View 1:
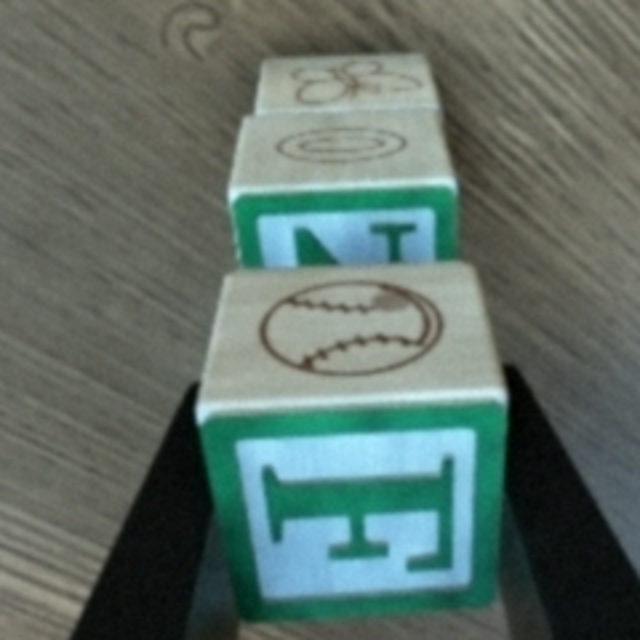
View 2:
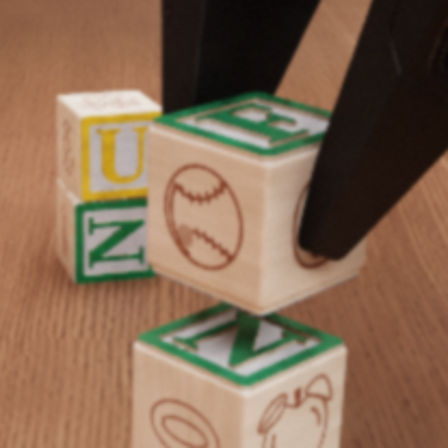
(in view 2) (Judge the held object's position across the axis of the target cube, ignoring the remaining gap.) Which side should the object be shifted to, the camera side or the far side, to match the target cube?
The camera side, 2.9 mm.

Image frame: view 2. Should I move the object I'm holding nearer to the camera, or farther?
I should move it nearer.

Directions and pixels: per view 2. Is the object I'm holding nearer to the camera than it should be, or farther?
It's farther than it should be.

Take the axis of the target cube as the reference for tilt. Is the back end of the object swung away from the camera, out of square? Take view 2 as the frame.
No

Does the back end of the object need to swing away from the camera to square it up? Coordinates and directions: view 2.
Yes

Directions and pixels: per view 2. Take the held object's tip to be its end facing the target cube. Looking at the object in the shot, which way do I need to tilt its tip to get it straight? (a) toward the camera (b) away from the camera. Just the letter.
a

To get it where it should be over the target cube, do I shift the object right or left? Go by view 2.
left
